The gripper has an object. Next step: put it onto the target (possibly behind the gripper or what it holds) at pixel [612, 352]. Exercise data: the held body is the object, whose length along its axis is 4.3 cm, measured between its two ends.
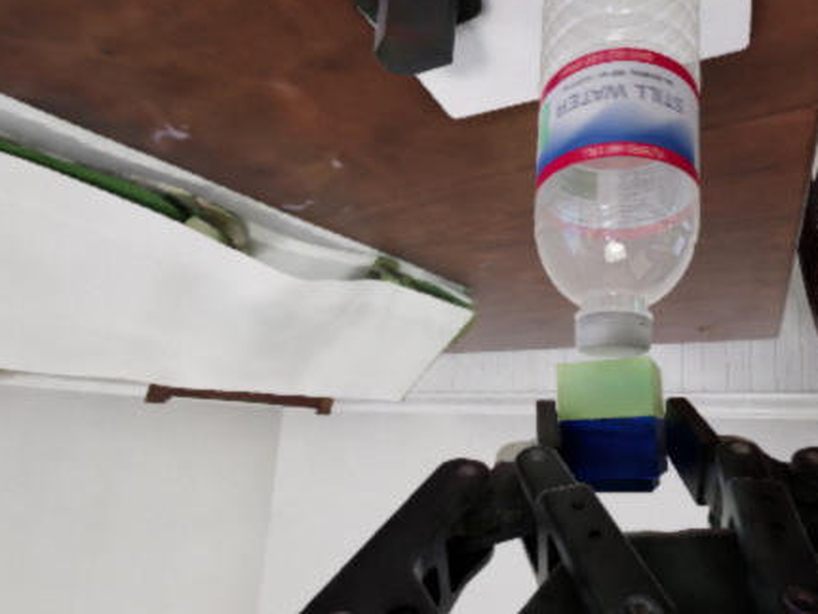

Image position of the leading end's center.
[611, 366]
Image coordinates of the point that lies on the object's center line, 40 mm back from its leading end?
[617, 479]
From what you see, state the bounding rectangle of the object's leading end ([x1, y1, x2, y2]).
[555, 355, 661, 375]
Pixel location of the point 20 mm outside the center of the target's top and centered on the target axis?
[611, 405]
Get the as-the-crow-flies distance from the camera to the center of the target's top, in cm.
17.3 cm
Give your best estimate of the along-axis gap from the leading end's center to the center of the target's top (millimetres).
6 mm
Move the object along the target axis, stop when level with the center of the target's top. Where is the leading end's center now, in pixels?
[611, 349]
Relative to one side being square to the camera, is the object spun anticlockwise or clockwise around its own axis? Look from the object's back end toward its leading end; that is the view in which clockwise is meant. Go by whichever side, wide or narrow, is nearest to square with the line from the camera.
Anticlockwise
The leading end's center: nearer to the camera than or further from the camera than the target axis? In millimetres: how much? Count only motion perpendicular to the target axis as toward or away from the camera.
Can't tell exactly from this view: probably between 18 mm nearer and 2 mm nearer. I'd look again from closer, or from another side.
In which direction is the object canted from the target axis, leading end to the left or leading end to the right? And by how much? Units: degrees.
Left, 4°
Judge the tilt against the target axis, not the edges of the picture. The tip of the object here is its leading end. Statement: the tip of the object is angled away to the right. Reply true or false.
false
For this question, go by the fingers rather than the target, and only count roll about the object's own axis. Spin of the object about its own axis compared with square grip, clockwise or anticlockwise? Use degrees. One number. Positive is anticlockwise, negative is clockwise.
22
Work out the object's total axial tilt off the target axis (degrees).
4°
